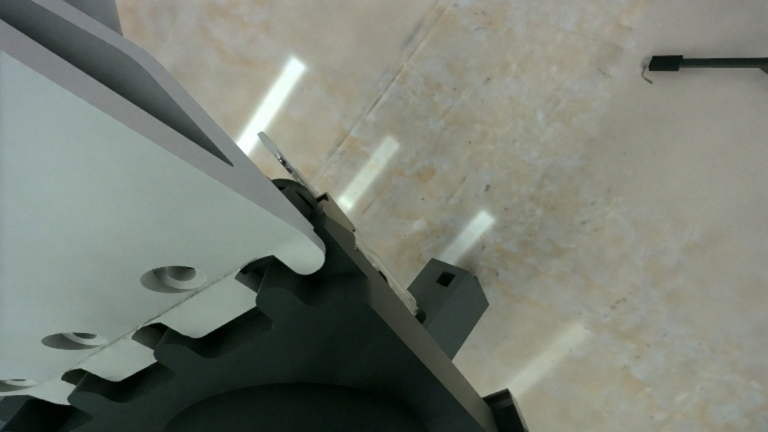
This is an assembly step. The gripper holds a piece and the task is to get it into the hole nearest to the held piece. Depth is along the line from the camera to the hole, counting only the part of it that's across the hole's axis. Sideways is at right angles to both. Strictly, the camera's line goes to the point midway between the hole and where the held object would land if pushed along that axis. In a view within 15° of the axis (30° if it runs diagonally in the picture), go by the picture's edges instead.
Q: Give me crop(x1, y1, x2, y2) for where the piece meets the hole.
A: crop(360, 270, 460, 370)
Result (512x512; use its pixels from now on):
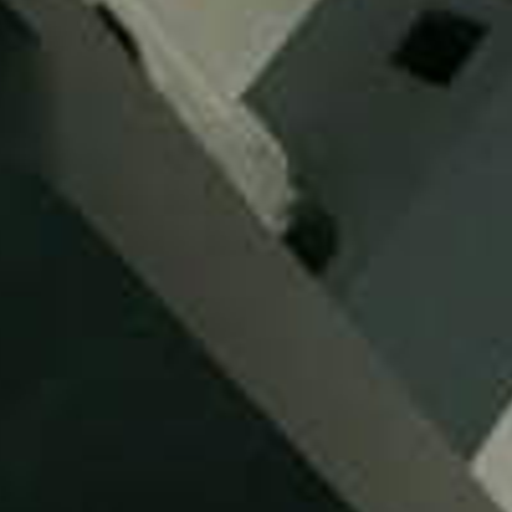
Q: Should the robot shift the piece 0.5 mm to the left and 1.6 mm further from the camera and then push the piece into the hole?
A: Yes. It's already straight, so go ahead.
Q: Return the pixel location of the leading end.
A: [259, 211]
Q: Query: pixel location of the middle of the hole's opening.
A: [283, 247]
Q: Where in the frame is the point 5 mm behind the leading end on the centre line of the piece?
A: [241, 190]
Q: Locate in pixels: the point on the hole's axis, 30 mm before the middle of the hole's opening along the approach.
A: [173, 114]
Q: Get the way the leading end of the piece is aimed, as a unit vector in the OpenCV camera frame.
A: [0.50, 0.70, 0.51]
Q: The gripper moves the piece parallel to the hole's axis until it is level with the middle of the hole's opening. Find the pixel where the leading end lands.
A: [292, 252]
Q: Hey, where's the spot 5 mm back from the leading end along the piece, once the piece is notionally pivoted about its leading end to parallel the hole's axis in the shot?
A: [241, 190]
